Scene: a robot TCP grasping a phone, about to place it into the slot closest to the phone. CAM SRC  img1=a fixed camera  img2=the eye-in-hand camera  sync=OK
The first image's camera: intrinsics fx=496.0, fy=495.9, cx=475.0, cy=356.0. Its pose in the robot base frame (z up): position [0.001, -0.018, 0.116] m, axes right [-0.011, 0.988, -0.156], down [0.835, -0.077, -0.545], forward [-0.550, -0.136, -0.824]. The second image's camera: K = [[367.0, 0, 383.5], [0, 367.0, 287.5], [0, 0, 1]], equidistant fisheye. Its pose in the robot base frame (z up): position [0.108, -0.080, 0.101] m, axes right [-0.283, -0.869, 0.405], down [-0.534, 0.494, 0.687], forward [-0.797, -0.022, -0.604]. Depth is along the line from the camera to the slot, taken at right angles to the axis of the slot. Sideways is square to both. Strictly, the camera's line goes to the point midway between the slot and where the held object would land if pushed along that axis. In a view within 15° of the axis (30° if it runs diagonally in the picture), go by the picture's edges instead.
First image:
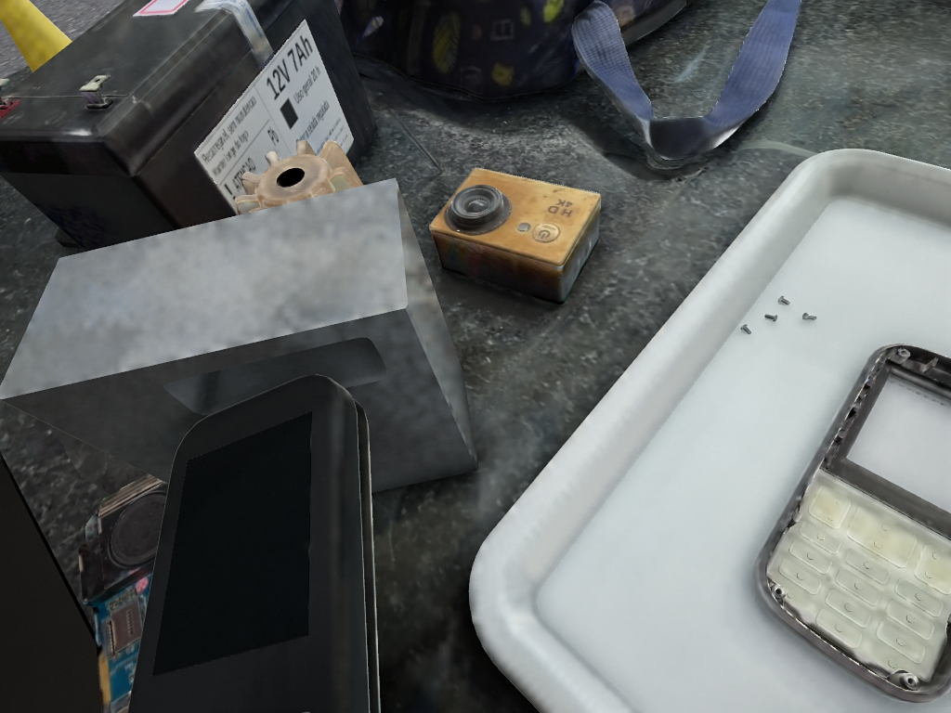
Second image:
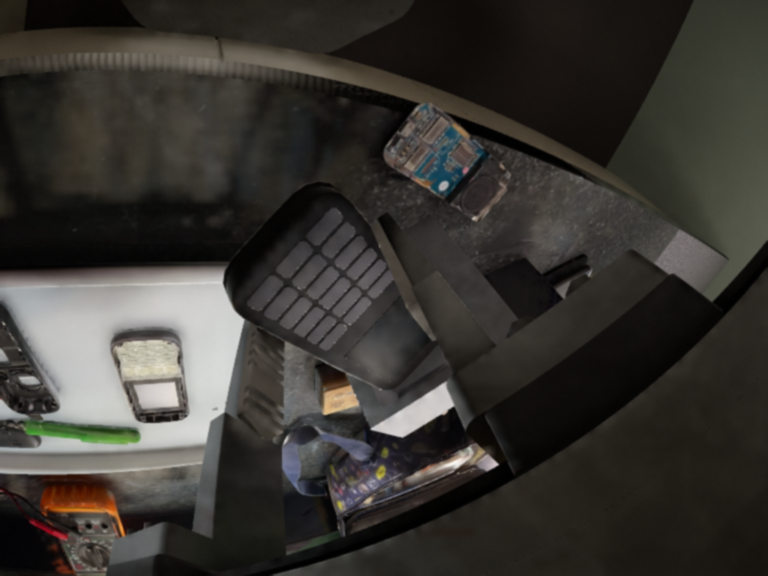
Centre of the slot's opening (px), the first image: (279, 379)
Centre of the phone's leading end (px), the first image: (274, 405)
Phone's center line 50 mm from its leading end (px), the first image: (255, 655)
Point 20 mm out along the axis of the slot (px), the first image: (272, 463)
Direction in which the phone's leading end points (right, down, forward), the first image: [-0.17, -0.81, 0.56]
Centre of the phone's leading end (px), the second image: (414, 353)
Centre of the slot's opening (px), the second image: (414, 369)
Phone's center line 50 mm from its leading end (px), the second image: (364, 314)
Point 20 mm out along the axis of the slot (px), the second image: (398, 357)
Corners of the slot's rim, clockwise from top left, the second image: (368, 380), (445, 328), (464, 355), (382, 408)
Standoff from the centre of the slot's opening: 2.7 mm
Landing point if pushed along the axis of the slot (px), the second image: (416, 355)
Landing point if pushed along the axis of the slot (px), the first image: (274, 395)
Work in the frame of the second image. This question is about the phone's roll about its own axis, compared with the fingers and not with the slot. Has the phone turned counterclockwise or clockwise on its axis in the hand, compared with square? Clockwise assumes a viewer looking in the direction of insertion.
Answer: Counterclockwise
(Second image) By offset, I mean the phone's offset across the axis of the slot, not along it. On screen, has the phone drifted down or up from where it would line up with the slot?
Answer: Up
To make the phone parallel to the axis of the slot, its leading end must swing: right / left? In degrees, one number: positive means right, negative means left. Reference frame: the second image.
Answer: -1
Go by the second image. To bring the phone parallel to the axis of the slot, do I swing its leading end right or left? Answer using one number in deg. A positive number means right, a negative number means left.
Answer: -1
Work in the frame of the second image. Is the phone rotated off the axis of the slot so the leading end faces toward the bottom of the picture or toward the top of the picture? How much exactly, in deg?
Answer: 0°
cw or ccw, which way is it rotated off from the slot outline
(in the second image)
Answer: ccw
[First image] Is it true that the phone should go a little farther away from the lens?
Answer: No
